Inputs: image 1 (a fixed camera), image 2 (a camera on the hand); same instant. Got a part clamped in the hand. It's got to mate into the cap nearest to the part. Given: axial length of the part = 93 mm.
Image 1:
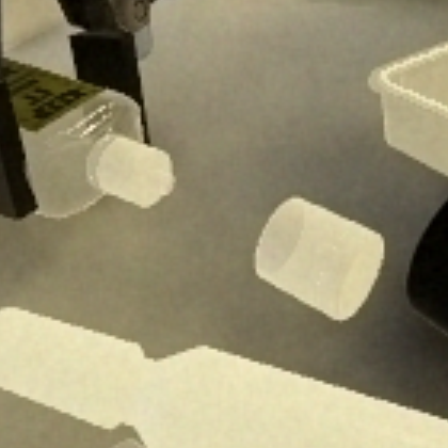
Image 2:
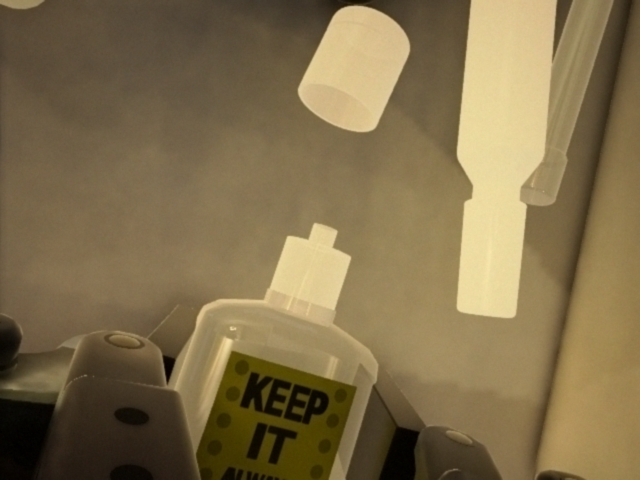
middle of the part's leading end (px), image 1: [167, 184]
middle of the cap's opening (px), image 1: [282, 238]
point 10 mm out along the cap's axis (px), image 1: [251, 222]
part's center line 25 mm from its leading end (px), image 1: [98, 158]
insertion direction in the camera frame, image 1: [0.76, 0.34, -0.55]
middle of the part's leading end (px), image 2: [325, 227]
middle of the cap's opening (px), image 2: [337, 108]
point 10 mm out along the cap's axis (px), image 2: [321, 141]
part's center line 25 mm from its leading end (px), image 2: [292, 328]
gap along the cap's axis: 31.2 mm
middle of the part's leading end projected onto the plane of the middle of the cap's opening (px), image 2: [376, 115]
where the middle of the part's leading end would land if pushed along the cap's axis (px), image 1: [261, 232]
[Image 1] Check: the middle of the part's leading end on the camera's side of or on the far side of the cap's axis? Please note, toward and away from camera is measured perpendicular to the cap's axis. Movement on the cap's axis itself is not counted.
camera's side
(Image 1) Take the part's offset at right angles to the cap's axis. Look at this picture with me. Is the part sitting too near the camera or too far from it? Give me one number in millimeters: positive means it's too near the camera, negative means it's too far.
+11.7 mm
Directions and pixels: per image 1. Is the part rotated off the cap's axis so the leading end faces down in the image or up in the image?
up
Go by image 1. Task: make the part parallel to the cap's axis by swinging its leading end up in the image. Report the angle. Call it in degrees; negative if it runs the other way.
-5
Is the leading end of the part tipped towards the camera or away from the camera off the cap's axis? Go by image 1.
away
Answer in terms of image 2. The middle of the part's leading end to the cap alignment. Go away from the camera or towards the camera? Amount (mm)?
6.2 mm away
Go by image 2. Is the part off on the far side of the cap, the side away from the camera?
No
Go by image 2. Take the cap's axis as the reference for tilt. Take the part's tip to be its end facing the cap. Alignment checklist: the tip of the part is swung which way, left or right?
left
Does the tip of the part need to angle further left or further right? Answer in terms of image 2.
Further right
